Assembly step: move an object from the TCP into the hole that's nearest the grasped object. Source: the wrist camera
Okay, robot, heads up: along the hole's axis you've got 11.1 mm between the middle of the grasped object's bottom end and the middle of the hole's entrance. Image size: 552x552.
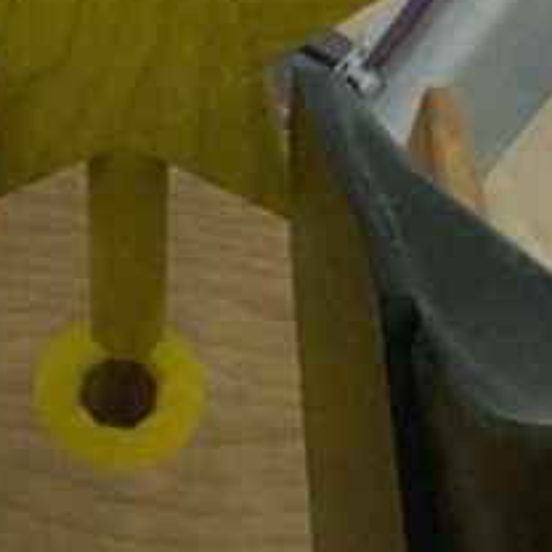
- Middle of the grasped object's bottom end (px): [128, 337]
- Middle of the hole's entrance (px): [120, 387]
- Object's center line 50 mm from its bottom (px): [127, 52]
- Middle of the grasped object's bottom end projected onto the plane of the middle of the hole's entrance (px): [119, 388]
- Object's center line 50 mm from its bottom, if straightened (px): [181, 59]
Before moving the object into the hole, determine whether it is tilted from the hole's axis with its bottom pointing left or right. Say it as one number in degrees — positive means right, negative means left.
7
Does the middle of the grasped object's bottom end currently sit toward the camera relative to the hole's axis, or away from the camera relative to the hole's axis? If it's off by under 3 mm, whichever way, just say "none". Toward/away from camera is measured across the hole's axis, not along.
none
